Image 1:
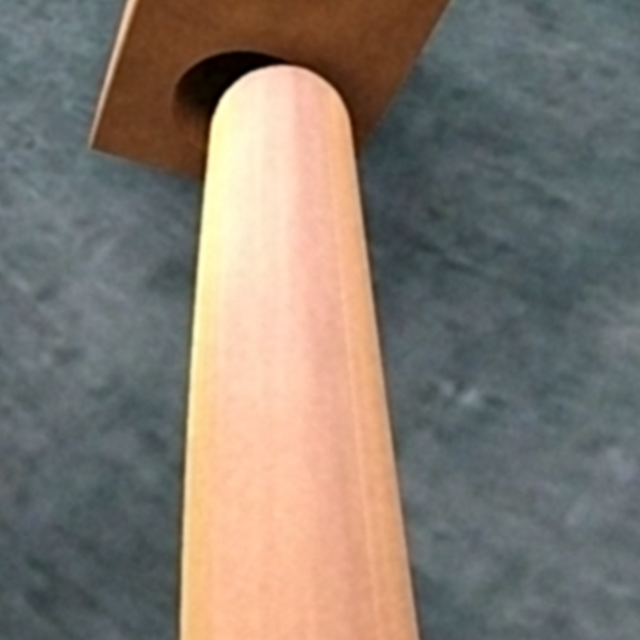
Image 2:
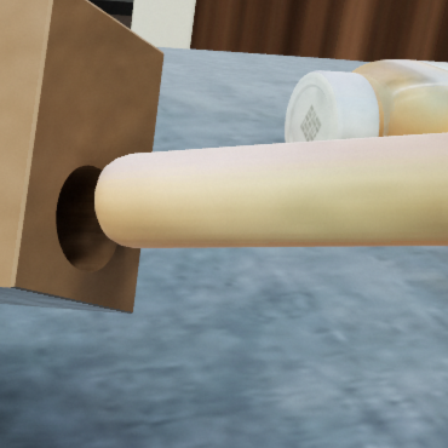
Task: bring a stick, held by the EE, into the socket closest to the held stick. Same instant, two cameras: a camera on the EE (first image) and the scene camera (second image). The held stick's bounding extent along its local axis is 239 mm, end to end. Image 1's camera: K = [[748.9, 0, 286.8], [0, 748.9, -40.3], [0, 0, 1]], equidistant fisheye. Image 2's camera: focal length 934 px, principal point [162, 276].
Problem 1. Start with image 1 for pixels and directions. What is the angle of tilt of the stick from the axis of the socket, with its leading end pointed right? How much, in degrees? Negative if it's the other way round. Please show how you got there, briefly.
Leading end at [279, 104]
30 mm back along its center line: [292, 320]
If it were straight, that would be at [287, 324]
The difference has a component of 4.4 px right
At about 11.8 px/mm, that's 4.4 / 11.8 = 0.4 mm
Its back end leans asin(0.4 / 30) = 1° that way, so its leading end points left
So: -1
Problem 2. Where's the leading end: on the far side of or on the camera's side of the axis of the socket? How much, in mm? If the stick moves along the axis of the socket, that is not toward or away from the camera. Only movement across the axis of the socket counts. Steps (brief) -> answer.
Image 1: leading end at [279, 104], socket at [245, 110]
Image 2: leading end at [110, 202], socket at [90, 219]
Let g be the gap along the axis, d the offset away from image 1's camera, and s the offset to the right in image 1
s ≈ 4.0 mm
In image 1 it looks -0.8 mm out along the axis: 0.65 g + 0.76 d - 0.03 s = -0.8
In image 2 it looks -2.8 mm across the axis (down is positive): 0.99 d - 0.16 s = -2.8
Solving: g = 1.5 mm, d = -2.2 mm
So: 2.2 mm to the camera's side
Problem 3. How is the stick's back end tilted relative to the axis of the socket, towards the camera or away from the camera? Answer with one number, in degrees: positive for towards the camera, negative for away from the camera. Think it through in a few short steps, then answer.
If it were straight, the stick would be seen about 40° from end-on
It's seen about 39° from end-on
Its back end leans 40 - 39 = 1° towards the camera, so its leading end points away from the camera
So: 1
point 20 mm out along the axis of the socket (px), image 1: [242, 240]
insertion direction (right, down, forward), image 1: [-0.03, -0.48, 0.87]
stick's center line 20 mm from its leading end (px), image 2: [219, 198]
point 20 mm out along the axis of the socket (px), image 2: [197, 220]
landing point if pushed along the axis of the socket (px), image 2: [103, 202]
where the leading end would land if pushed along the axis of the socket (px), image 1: [279, 95]
